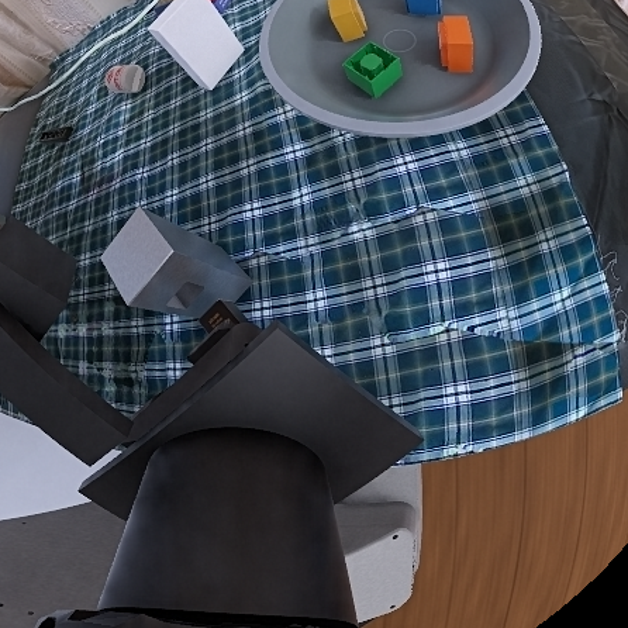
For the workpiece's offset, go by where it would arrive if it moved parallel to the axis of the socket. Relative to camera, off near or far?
Far

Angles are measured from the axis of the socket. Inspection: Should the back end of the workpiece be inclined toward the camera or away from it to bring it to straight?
The back end should be inclined 7° toward the camera.

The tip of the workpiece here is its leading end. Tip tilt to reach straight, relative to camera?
7° away from the camera.

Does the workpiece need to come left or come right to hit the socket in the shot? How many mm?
Left, 8.4 mm
